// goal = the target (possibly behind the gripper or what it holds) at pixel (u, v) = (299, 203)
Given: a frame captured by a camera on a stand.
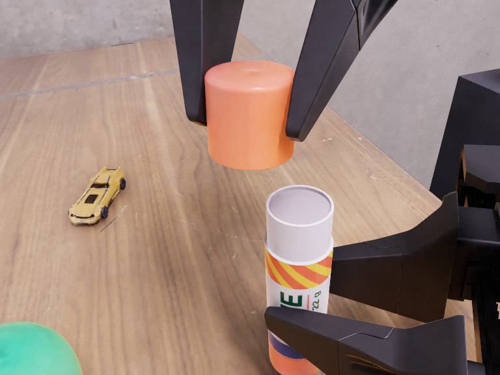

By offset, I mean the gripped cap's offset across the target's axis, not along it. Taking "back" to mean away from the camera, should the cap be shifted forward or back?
back
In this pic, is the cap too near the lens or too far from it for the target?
Too near
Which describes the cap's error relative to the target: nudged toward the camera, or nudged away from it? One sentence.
It's nudged toward the camera.
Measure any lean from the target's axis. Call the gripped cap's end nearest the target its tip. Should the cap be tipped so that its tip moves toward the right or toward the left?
Its tip should move toward the right.
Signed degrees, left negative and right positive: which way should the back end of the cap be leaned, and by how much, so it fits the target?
-3°
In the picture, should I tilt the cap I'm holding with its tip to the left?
No
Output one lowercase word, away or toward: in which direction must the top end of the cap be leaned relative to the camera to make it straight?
toward
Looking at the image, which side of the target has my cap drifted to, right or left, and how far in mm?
Left, 16.2 mm
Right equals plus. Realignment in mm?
16.2 mm
